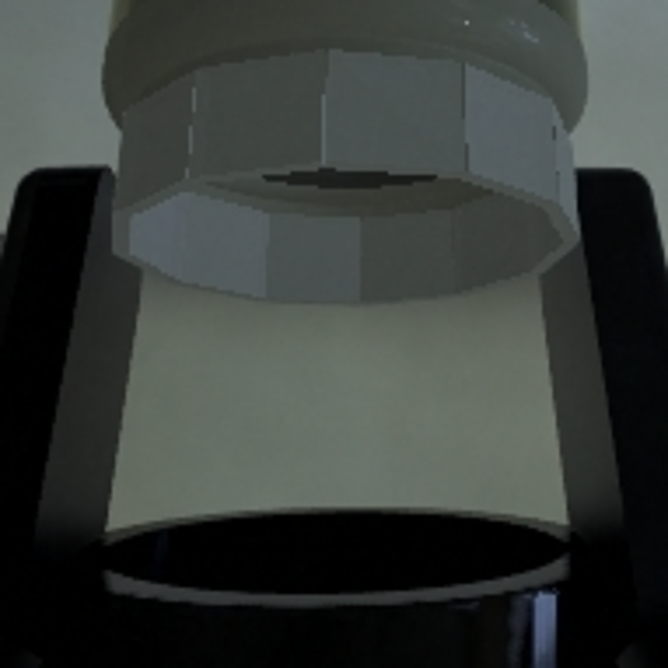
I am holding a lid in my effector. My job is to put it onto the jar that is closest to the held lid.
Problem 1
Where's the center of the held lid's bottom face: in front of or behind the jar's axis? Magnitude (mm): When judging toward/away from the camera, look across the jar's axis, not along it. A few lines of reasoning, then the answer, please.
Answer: Leading end at (336, 544), jar at (346, 247)
Gap along the axis ≈ 22.0 mm
Pushed straight on, it lands at (340, 276)
Its miss has a component of 28.7 px away from the viewer
Scale that way ≈ 3.34 px/mm
Offset = 28.7 / 3.34 = 8.6 mm
Final answer: 8.6 mm behind

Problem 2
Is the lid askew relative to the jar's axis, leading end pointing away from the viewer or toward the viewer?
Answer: Toward

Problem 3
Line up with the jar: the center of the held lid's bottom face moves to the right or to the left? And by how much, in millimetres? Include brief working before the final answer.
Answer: Leading end at (336, 544), jar at (346, 247)
Gap along the axis ≈ 22.0 mm
Pushed straight on, it lands at (340, 276)
Its miss has a component of 4.8 px to the left
Scale that way ≈ 11.61 px/mm
Offset = 4.8 / 11.61 = 0.4 mm
Final answer: 0.4 mm right
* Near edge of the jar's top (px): (348, 162)
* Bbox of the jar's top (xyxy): [110, 163, 578, 305]
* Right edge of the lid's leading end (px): (608, 539)
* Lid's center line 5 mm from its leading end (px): (335, 613)
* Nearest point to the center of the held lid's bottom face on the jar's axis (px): (341, 537)
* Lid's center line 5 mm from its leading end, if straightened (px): (335, 614)
